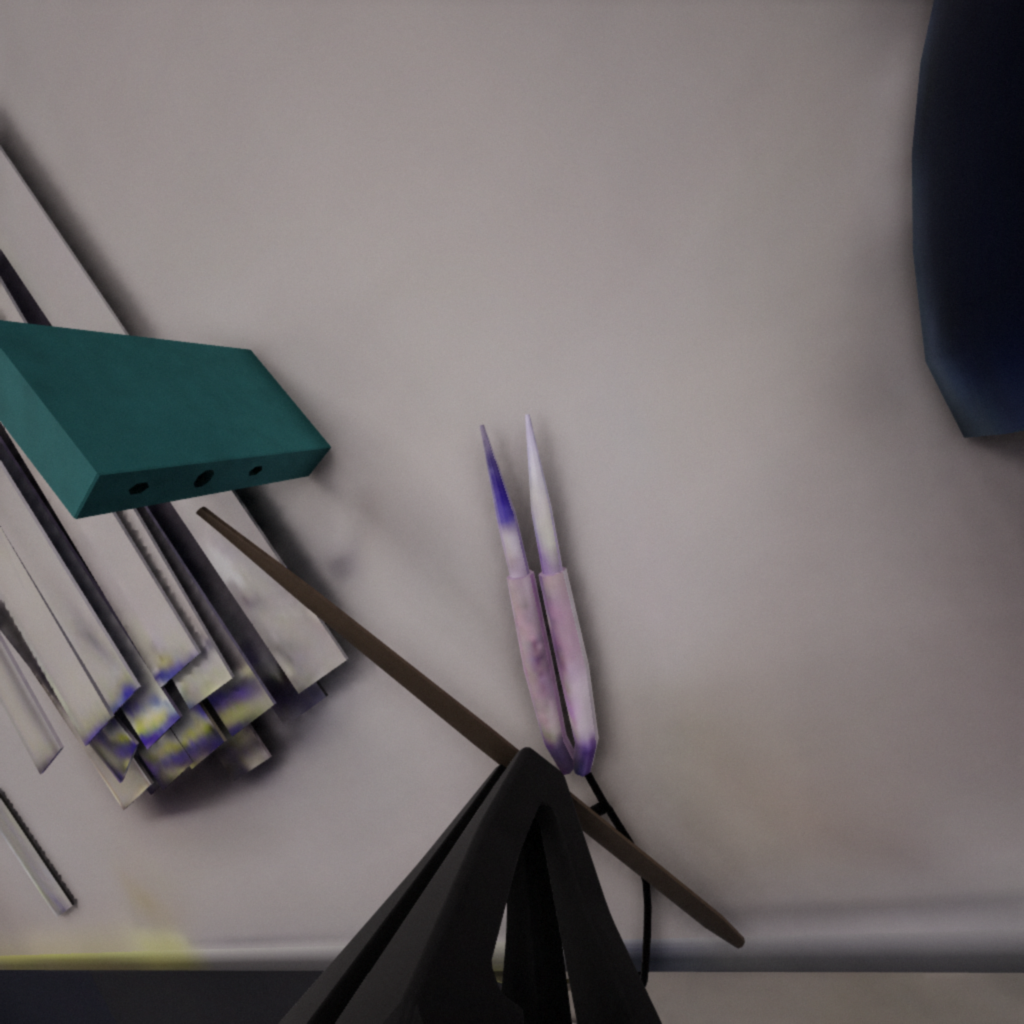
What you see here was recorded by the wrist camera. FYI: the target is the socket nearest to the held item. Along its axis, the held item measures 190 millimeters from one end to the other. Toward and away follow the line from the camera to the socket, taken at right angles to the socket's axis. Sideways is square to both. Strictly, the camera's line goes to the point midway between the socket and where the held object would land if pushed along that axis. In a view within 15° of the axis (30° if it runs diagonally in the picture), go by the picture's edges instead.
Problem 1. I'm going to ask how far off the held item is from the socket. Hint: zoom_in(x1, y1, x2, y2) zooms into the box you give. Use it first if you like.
zoom_in(150, 440, 340, 630)
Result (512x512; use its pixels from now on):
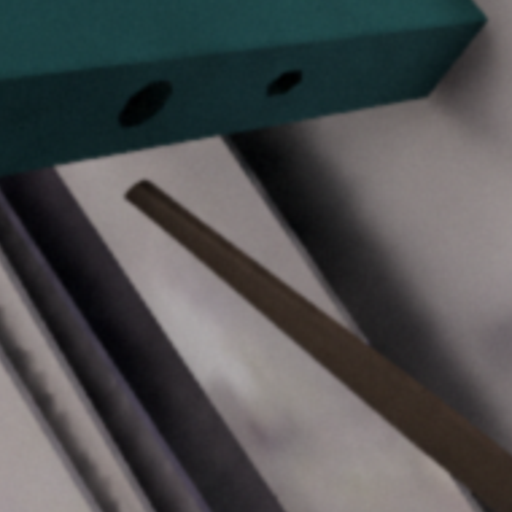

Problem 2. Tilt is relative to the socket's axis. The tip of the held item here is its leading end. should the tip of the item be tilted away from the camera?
yes

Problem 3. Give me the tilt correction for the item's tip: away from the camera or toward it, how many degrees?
Away from the camera, 3.9°

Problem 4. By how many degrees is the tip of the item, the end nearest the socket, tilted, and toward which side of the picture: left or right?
12.0° to the left

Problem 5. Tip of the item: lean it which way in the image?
Right

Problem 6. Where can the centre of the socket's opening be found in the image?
(145, 104)

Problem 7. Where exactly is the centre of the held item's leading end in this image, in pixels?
(136, 188)

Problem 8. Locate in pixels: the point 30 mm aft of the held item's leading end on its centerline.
(384, 387)

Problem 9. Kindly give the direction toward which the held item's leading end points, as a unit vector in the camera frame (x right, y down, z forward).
[-0.76, -0.64, -0.07]

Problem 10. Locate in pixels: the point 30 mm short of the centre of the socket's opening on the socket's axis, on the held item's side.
(333, 340)

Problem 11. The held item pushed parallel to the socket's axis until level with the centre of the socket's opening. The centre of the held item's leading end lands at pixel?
(96, 138)

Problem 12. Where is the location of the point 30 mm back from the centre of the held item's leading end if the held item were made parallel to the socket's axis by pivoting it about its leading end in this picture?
(326, 430)
